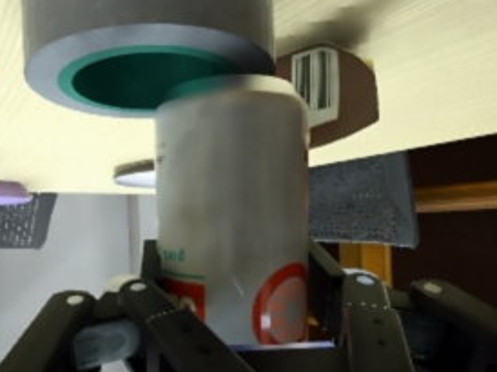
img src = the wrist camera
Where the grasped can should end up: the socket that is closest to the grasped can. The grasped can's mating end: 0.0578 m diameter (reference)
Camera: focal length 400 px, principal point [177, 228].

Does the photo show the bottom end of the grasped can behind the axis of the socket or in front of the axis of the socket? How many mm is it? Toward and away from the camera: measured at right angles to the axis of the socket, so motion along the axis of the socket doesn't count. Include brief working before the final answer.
Leading end at [229, 91], socket at [152, 86]
Gap along the axis ≈ 4.3 mm
Pushed straight in, it lands at [228, 80]
Its miss has a component of 2.1 px toward the viewer
Scale that way ≈ 0.93 px/mm
Offset = 2.1 / 0.93 = 2.3 mm
Answer: 2.3 mm in front
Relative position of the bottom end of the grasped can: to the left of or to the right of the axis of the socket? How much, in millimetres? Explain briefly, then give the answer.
Leading end at [229, 91], socket at [152, 86]
Gap along the axis ≈ 4.3 mm
Pushed straight in, it lands at [228, 80]
Its miss has a component of 76.7 px to the right
Scale that way ≈ 2.61 px/mm
Offset = 76.7 / 2.61 = 29.4 mm
Answer: 29.4 mm right
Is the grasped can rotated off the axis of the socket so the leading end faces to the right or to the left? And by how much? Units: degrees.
1° right
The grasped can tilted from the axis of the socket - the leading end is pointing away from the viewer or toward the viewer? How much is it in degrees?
4° toward
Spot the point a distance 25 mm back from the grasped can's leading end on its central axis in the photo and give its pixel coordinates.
[229, 158]
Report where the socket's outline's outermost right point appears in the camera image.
[231, 82]
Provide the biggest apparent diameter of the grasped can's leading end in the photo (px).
127
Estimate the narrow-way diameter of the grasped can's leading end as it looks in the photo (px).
32
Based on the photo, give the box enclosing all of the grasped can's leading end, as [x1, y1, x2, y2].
[167, 72, 293, 105]
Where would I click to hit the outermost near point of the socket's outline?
[141, 52]
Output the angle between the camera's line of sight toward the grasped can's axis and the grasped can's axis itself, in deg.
76
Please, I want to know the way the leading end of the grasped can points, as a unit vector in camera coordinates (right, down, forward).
[-0.02, -1.00, -0.08]
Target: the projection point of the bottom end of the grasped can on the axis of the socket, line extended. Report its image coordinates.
[152, 97]
